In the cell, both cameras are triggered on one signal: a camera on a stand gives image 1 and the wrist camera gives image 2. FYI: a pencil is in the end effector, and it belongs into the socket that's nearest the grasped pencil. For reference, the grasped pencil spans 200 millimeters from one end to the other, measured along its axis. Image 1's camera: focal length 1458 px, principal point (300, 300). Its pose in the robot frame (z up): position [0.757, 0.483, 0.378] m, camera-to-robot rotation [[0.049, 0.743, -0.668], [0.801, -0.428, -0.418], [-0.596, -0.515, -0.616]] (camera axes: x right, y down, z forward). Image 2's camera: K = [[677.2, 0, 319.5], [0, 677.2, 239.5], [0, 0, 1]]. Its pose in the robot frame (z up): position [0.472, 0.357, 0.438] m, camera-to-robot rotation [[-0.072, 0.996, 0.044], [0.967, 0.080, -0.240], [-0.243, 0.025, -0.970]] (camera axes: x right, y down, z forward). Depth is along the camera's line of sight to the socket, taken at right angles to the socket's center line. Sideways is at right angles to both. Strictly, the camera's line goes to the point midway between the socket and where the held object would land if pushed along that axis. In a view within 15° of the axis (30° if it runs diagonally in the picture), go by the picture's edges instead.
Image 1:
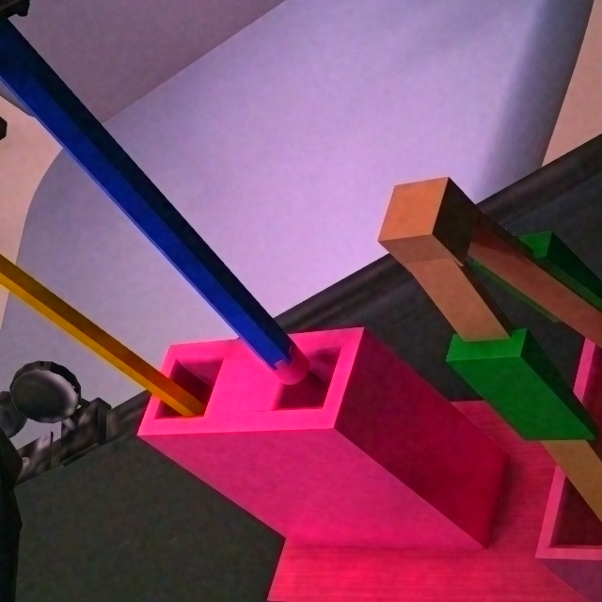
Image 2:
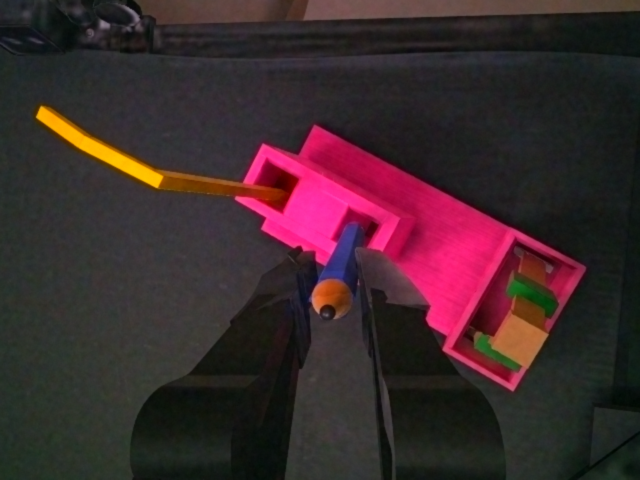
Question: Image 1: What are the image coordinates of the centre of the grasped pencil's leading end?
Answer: (295, 371)
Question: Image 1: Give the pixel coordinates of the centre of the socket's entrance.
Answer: (305, 379)
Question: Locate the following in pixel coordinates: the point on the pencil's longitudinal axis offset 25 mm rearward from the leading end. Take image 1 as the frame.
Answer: (256, 327)
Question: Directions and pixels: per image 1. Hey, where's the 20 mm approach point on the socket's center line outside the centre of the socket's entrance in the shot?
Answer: (265, 346)
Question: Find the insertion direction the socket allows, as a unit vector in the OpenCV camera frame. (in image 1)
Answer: [0.60, 0.51, 0.62]
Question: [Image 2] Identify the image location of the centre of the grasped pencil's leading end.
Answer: (354, 231)
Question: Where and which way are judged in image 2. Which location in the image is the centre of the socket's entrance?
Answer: (356, 231)
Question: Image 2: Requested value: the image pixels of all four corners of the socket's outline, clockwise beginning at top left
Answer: (348, 205), (382, 223), (364, 257), (330, 238)
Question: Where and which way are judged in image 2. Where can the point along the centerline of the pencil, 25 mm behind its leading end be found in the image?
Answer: (352, 236)
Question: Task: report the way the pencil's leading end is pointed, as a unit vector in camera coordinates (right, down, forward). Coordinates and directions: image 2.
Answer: [0.08, -0.10, 0.99]
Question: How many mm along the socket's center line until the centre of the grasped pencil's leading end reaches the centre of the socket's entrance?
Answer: 5.1 mm
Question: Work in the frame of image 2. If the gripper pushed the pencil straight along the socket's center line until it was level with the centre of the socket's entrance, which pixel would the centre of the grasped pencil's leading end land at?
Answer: (356, 231)
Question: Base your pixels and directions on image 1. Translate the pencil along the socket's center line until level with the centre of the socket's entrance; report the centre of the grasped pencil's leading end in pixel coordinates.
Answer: (305, 379)
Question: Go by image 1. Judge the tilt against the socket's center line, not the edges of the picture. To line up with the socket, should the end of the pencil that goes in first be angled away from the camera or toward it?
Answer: toward
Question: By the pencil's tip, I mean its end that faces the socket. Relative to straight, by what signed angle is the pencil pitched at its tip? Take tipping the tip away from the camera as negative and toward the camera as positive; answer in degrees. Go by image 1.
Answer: -9°
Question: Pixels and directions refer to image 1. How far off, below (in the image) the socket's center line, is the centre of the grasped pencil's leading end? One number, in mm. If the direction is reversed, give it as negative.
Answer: 0.0
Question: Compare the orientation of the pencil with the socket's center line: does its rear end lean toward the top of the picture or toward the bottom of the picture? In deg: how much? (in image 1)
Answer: 6° up
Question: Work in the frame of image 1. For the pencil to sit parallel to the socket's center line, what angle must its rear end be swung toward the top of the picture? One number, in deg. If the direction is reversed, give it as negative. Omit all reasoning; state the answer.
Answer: -6
